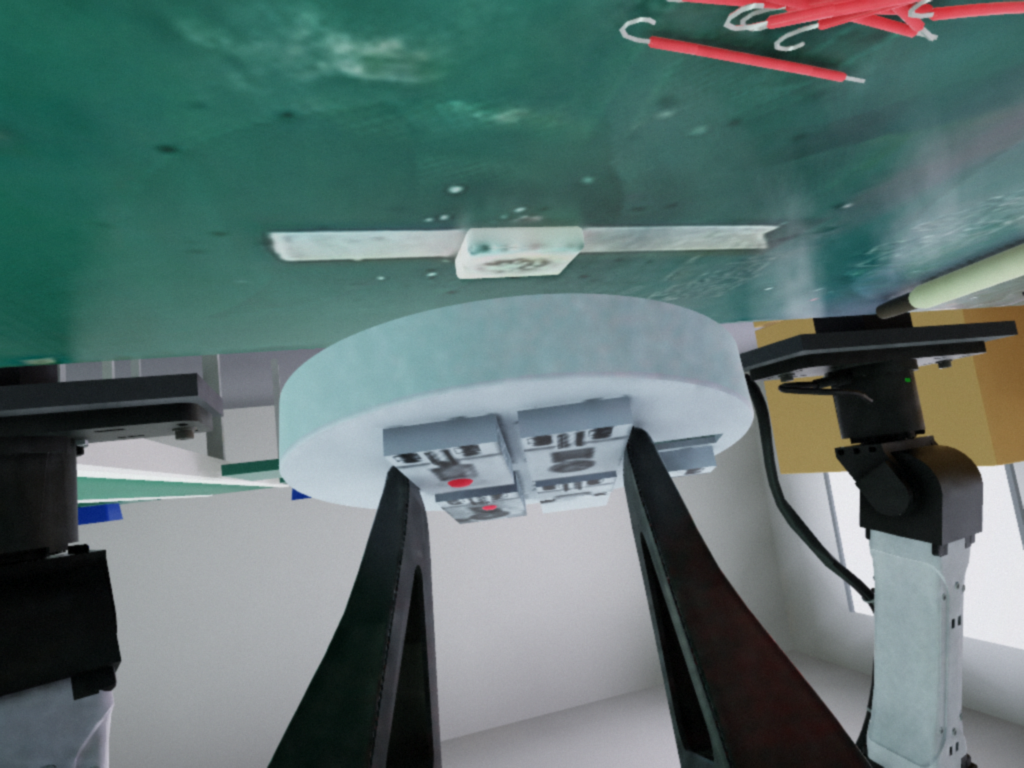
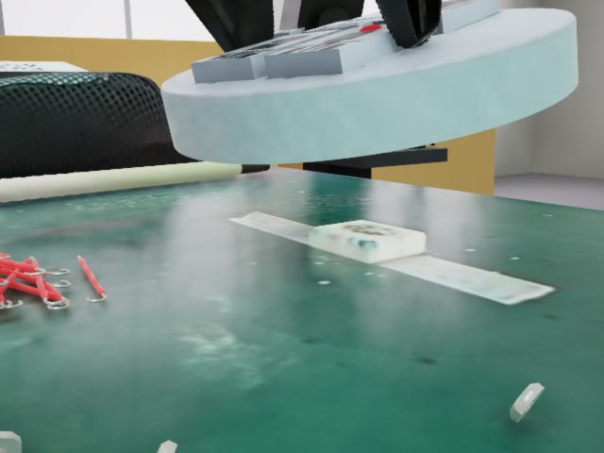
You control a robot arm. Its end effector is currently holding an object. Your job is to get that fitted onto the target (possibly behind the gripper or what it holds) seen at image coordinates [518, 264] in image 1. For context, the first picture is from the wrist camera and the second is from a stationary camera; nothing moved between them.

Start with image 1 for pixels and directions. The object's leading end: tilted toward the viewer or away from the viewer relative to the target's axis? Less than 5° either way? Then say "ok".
away

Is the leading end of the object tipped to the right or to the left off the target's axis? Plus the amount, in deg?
0°

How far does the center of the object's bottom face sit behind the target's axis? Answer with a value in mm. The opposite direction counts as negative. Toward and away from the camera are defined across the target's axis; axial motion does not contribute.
-7.8

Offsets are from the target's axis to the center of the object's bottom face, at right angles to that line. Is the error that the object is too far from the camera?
No

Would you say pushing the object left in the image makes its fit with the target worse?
Yes

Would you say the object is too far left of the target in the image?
Yes
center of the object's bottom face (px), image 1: (516, 404)
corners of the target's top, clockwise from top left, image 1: (470, 250), (588, 247), (559, 276), (454, 280)
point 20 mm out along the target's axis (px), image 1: (528, 338)
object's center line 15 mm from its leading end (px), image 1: (524, 464)
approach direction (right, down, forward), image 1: [-0.12, -0.98, 0.13]
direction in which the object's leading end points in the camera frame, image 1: [-0.11, -0.93, 0.36]
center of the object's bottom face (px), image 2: (364, 101)
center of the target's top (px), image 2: (365, 229)
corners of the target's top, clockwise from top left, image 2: (305, 226), (363, 218), (430, 232), (368, 243)
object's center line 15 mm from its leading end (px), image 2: (356, 45)
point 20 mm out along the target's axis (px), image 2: (365, 162)
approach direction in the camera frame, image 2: [0.02, 0.98, 0.19]
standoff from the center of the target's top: 37.5 mm
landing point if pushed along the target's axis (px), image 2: (364, 235)
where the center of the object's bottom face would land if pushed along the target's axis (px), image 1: (498, 257)

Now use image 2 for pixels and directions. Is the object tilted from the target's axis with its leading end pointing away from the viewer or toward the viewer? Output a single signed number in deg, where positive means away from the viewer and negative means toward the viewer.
11

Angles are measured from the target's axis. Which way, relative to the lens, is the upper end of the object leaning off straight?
Toward the lens
